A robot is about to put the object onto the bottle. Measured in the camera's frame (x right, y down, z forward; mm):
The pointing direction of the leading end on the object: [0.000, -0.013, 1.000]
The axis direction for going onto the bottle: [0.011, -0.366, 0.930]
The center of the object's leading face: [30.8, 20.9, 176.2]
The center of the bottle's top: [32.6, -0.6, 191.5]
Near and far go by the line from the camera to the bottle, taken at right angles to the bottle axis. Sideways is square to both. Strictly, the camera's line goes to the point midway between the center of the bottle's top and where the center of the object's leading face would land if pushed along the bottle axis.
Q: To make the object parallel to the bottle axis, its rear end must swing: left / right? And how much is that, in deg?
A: 8° left
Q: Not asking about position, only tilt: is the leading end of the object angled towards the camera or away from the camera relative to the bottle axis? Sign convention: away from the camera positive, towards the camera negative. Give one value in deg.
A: +19
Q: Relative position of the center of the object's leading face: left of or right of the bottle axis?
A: left
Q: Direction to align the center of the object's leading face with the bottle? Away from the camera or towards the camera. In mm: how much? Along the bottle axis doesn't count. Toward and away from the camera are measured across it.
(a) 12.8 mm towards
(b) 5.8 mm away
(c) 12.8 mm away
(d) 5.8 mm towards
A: a
